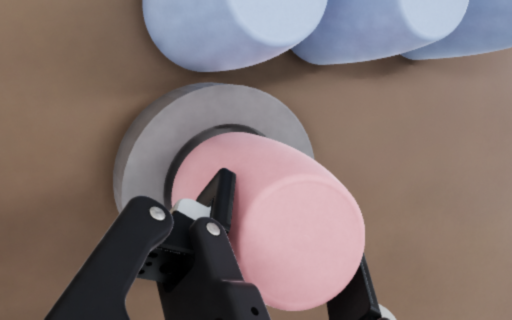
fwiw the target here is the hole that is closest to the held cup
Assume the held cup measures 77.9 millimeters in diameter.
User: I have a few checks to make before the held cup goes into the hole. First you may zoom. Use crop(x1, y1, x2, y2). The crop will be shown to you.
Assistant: crop(120, 20, 420, 320)
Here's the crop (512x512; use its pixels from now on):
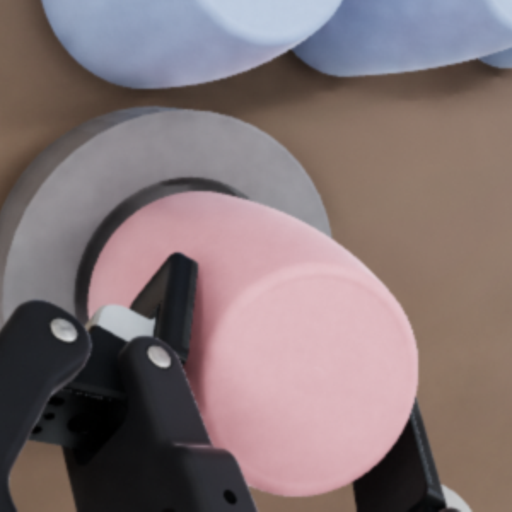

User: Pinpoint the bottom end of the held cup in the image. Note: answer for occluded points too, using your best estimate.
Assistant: (198, 300)

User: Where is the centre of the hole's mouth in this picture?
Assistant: (185, 289)

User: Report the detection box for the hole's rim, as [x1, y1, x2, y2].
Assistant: [74, 177, 283, 395]

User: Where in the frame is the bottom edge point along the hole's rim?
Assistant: (187, 393)

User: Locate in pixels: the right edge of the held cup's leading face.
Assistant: (300, 289)

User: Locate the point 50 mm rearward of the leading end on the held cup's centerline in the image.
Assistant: (240, 330)

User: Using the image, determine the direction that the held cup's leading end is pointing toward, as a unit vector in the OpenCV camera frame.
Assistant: [-0.29, -0.09, 0.95]

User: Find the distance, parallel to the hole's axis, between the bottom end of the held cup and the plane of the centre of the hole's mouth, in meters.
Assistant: 0.0140 m

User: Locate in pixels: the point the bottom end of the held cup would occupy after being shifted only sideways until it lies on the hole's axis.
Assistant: (200, 299)

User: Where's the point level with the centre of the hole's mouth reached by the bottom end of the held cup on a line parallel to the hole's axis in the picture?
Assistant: (184, 290)

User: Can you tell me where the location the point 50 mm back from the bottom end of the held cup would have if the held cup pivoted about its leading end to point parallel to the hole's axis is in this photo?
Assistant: (264, 346)

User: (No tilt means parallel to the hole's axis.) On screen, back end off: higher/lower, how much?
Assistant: Higher, 6.7°

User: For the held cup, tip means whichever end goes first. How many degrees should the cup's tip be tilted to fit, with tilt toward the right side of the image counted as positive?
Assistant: -8.6°
